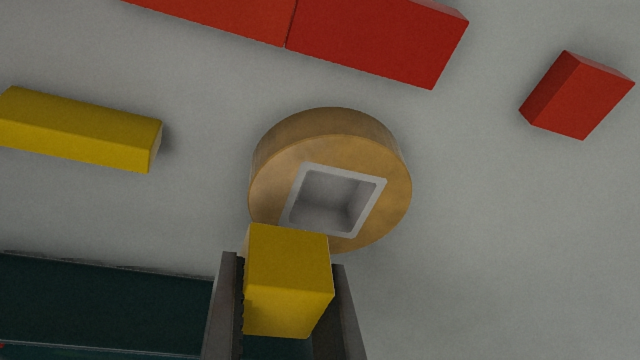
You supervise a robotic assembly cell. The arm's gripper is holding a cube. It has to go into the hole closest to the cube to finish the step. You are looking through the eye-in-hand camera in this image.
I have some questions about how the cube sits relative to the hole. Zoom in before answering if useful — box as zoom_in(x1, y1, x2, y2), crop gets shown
zoom_in(80, 30, 410, 360)
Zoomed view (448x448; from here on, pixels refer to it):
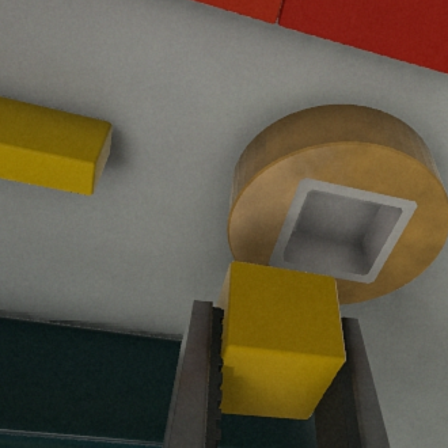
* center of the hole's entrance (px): [340, 235]
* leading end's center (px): [270, 300]
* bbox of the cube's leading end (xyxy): [208, 257, 336, 337]
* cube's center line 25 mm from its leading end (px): [271, 381]
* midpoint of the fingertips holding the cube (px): [270, 338]
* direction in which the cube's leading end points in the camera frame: [-0.09, -0.66, 0.74]
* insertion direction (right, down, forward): [-0.07, -0.65, 0.75]
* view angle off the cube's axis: 52°
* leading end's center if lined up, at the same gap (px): [349, 304]
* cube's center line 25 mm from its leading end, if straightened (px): [270, 380]
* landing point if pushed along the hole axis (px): [270, 231]
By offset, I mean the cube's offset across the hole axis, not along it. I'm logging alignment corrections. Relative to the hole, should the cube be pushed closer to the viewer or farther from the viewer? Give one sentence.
It should be pushed farther from the viewer.
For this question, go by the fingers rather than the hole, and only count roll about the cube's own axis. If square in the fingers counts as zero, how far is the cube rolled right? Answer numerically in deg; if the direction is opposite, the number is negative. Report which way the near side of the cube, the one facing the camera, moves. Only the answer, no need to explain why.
0
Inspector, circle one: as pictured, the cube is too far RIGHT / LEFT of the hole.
Left
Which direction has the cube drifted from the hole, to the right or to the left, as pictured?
It has drifted to the left.
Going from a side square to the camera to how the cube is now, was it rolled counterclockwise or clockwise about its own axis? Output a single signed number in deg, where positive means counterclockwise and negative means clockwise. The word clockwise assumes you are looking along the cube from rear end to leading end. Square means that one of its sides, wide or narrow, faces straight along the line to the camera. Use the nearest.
-16
